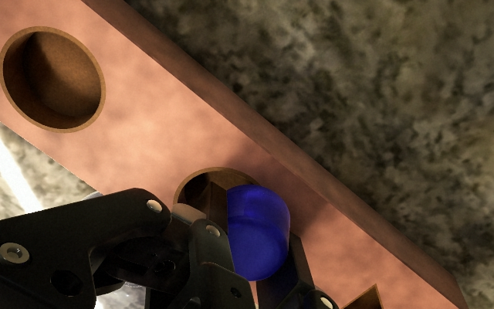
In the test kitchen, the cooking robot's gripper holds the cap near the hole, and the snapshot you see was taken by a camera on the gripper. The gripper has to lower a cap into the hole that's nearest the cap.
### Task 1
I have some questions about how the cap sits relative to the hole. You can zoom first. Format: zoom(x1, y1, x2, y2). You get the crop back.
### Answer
zoom(90, 19, 380, 309)
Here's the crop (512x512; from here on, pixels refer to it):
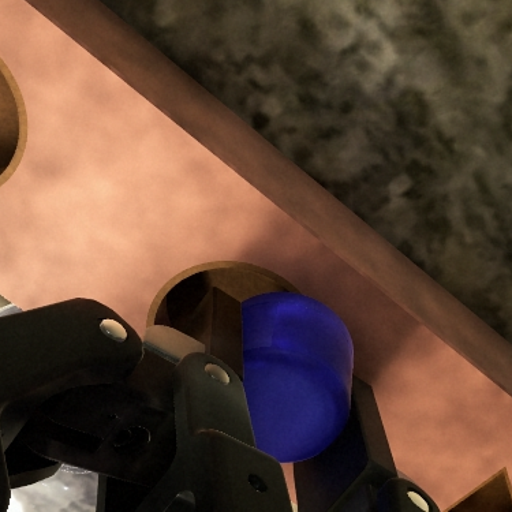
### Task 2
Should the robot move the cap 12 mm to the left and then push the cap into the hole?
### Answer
Yes. It's already straight, so go ahead.
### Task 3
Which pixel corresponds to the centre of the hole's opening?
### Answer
[232, 338]
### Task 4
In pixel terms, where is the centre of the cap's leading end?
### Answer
[284, 350]
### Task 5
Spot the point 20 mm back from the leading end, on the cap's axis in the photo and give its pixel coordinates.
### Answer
[274, 407]
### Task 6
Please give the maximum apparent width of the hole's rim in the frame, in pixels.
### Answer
161 px
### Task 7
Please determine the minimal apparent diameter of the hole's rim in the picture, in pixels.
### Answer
133 px
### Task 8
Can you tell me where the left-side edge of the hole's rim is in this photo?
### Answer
[154, 321]
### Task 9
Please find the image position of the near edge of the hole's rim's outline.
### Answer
[246, 269]
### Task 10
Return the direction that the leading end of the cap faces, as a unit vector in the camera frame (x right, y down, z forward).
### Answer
[0.10, -0.45, 0.89]
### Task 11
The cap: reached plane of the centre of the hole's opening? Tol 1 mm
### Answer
Yes
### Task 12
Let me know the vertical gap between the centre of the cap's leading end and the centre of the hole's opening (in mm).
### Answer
1 mm
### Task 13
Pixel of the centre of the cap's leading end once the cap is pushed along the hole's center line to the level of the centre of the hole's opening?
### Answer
[284, 348]
